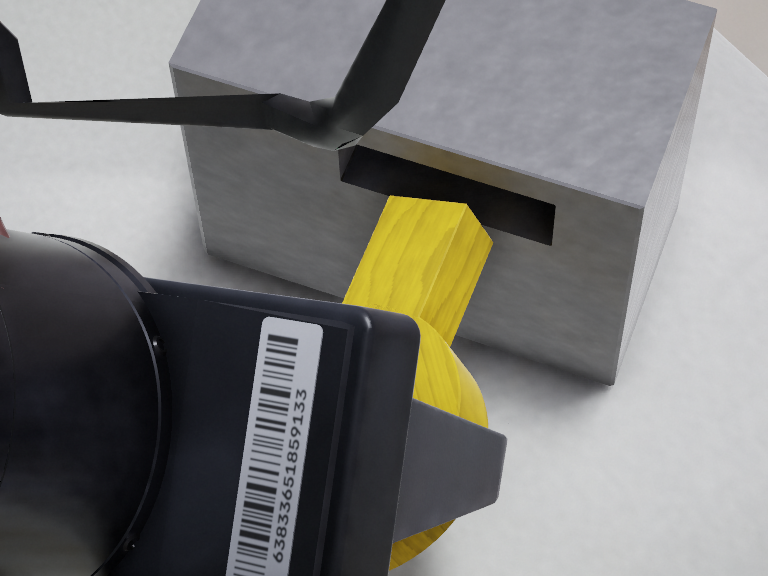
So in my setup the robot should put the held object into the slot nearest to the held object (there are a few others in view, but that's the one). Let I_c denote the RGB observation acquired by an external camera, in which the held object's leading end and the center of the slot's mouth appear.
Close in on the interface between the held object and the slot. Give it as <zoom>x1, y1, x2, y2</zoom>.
<zoom>250, 0, 690, 440</zoom>
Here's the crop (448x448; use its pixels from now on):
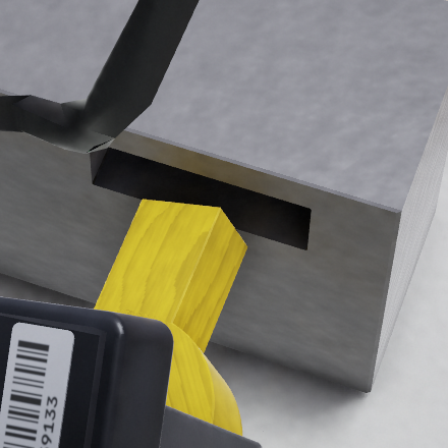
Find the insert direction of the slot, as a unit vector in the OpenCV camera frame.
[0.35, -0.82, 0.45]
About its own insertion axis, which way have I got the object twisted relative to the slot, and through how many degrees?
Counterclockwise, through 24 degrees.
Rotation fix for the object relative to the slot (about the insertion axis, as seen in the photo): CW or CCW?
CW
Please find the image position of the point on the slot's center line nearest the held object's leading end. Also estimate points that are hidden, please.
(192, 211)
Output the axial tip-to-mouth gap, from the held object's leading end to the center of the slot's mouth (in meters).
0.0036
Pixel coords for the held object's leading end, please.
(195, 222)
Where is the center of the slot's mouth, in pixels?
(198, 196)
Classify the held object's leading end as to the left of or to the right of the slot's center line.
Right
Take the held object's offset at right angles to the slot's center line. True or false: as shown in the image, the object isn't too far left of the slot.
True
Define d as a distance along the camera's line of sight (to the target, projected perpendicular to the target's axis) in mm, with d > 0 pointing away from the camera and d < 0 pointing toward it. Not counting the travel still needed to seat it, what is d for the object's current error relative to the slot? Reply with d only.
3.6
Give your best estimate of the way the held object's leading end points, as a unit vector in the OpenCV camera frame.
[0.37, -0.85, 0.39]
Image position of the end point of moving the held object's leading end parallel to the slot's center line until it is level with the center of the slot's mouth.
(201, 207)
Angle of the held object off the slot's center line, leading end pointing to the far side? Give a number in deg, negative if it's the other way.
-4
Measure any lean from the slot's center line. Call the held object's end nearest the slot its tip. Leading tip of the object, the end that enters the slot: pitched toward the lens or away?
Toward the lens
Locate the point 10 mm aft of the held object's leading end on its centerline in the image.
(176, 265)
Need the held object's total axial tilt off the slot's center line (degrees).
4
